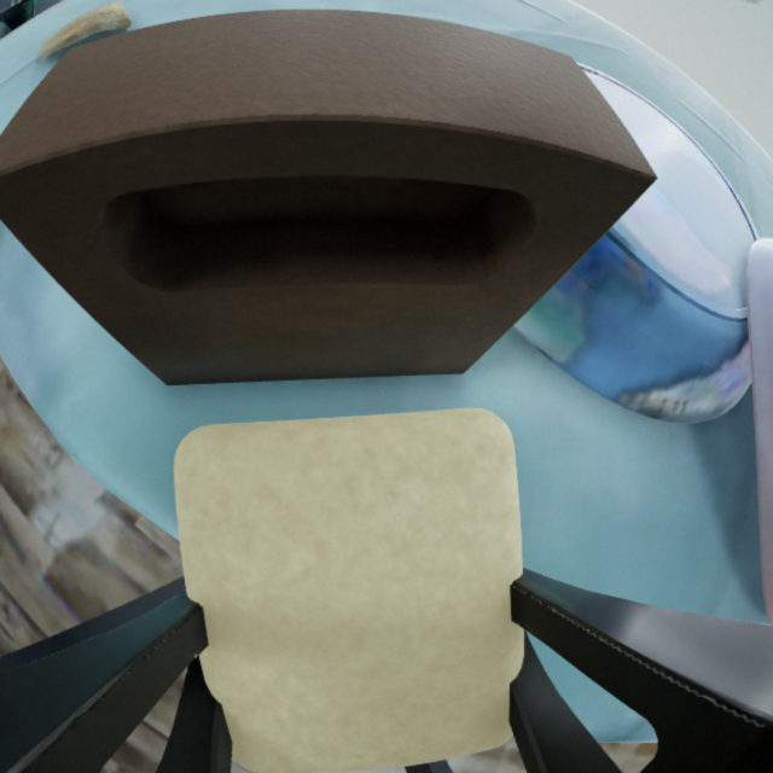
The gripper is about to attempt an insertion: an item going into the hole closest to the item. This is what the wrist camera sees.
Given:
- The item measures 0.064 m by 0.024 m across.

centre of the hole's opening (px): [319, 238]
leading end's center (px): [341, 419]
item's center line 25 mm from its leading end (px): [351, 548]
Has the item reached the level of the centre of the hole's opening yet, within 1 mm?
no
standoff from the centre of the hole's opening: 21.5 mm
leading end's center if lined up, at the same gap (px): [322, 375]
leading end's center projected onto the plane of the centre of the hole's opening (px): [335, 318]
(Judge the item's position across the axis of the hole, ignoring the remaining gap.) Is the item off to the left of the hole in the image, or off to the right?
It's off to the right.
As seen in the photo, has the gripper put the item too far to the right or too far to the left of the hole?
It has put it too far to the right.
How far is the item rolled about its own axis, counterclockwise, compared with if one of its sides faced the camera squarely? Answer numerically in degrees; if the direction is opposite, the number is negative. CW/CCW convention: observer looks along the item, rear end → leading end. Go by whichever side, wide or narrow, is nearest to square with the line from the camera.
0
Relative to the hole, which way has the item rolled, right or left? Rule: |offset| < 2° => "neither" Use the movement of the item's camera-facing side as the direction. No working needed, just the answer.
left
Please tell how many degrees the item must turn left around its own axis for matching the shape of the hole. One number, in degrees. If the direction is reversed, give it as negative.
-3
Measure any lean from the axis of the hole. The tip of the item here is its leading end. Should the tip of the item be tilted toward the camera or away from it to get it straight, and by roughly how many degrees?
Away from the camera, 6°
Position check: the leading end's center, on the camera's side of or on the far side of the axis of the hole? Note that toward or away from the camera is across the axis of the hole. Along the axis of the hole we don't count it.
far side
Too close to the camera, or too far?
Too far.
